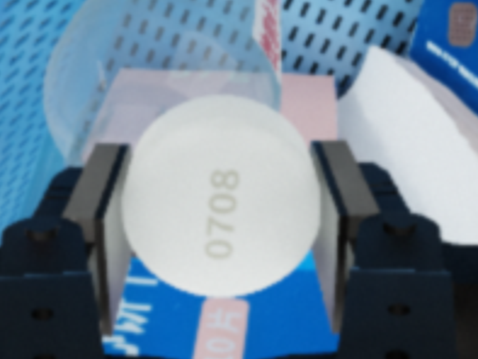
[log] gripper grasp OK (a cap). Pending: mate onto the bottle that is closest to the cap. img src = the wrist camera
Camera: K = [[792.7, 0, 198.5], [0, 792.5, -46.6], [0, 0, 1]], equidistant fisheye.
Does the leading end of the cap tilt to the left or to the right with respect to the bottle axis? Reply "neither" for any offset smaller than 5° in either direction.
neither
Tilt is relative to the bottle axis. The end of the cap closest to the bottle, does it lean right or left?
It leans left.
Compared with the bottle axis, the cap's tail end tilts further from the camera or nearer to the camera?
nearer
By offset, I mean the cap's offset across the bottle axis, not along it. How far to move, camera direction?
12.9 mm away from the camera.
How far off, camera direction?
12.9 mm too close to the camera.
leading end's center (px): (221, 179)
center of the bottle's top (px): (131, 191)
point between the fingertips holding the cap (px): (221, 200)
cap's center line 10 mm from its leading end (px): (221, 200)
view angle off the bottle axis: 40°
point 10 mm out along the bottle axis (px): (121, 221)
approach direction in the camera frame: [0.13, -0.35, 0.93]
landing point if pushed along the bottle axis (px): (223, 164)
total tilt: 15°
